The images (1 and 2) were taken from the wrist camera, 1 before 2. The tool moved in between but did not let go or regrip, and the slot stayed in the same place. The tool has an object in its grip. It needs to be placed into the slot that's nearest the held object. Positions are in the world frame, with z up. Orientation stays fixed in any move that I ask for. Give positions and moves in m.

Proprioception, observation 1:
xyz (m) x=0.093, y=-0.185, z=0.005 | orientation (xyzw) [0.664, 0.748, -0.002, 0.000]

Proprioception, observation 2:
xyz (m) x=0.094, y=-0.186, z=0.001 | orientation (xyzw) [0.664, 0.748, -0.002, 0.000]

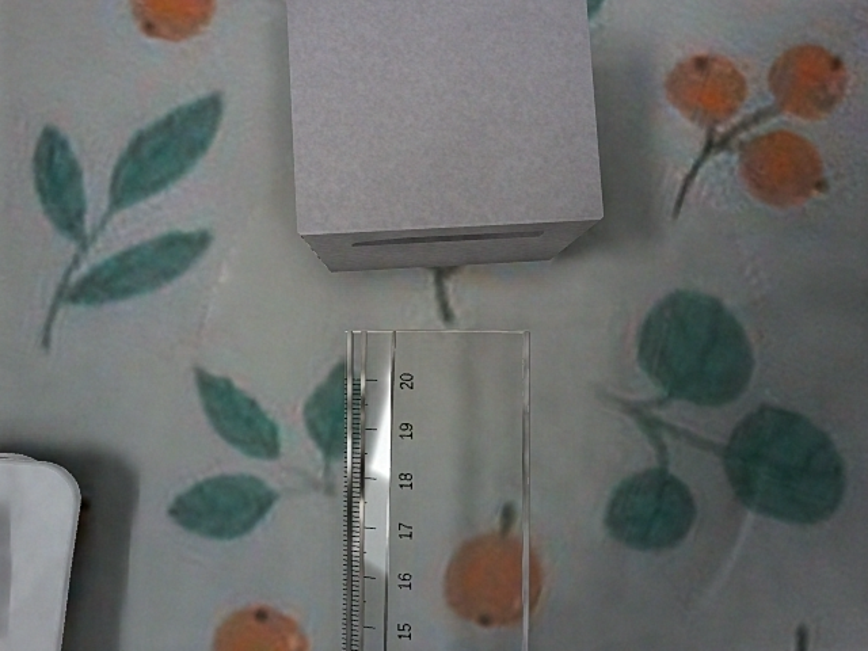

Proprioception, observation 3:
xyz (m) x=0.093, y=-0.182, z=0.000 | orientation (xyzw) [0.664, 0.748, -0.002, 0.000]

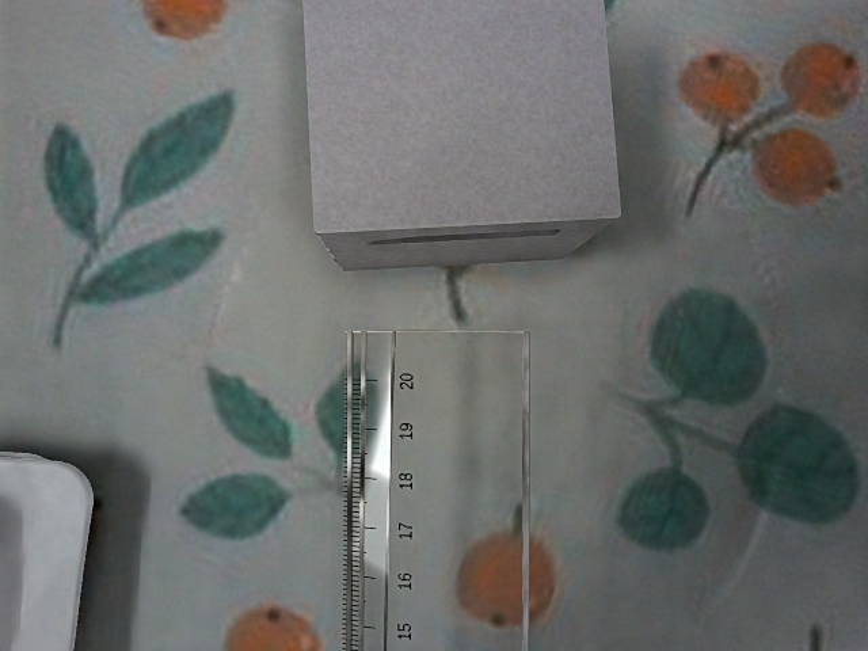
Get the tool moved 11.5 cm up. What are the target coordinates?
x=0.093, y=-0.182, z=0.115
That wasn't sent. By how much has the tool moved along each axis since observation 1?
x=0.000, y=0.003, z=-0.005
